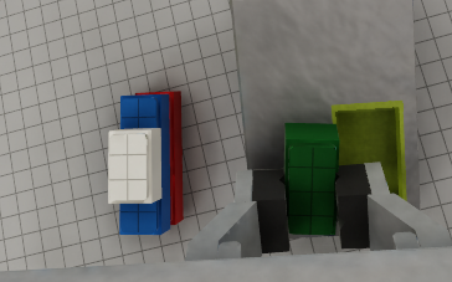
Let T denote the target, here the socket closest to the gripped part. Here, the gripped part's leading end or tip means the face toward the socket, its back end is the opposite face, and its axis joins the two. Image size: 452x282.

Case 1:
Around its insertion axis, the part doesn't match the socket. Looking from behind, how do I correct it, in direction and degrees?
Counter-clockwise by 6°
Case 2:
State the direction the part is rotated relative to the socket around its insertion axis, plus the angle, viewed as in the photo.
clockwise, 6°
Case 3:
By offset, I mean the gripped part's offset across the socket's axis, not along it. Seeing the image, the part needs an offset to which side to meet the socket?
The right
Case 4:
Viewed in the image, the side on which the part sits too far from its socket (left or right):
Left
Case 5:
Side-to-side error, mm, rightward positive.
-19 mm
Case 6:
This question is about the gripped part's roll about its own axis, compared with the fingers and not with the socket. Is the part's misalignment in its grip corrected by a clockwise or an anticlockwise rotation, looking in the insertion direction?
Anticlockwise
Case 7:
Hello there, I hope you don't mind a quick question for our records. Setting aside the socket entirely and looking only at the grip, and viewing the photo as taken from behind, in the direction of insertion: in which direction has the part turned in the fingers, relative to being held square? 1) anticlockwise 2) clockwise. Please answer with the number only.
2
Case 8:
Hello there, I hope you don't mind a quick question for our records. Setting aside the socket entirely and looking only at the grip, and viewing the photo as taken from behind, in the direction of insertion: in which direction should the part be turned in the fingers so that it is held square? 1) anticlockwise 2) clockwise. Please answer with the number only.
1
